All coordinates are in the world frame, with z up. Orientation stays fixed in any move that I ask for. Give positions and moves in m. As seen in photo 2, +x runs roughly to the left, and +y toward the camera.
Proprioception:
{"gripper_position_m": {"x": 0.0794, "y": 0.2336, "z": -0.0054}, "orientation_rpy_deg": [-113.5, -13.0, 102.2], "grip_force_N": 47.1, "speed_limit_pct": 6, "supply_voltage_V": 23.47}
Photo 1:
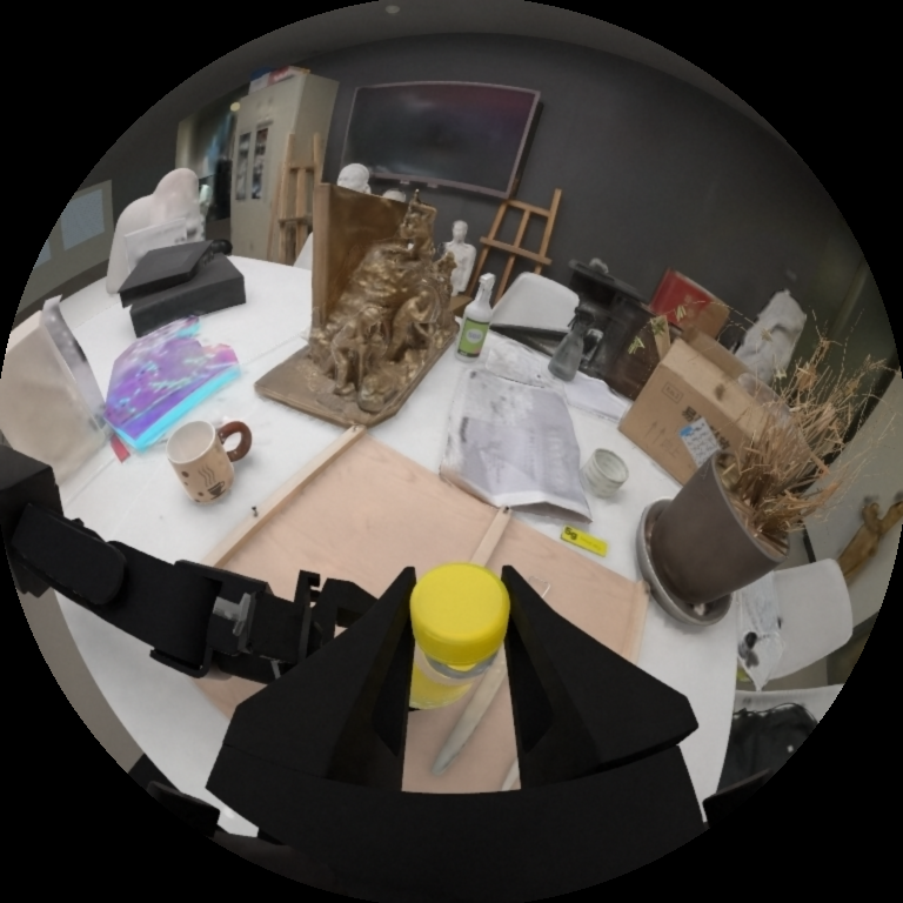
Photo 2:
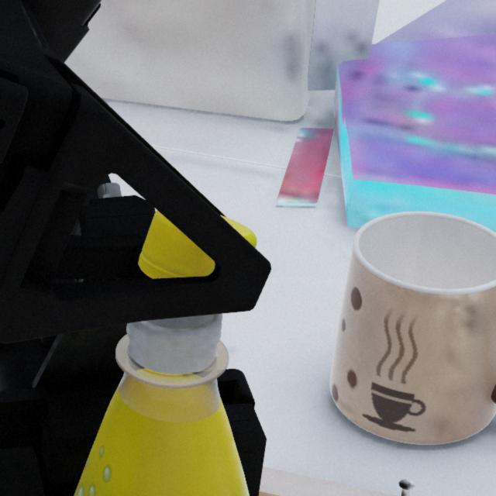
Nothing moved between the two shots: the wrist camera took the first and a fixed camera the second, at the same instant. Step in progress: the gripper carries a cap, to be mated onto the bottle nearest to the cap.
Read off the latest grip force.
47.1 N
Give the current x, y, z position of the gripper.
{"x": 0.0794, "y": 0.2336, "z": -0.0054}
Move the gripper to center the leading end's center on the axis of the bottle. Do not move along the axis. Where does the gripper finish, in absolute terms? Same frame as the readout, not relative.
{"x": 0.0833, "y": 0.2378, "z": -0.0054}
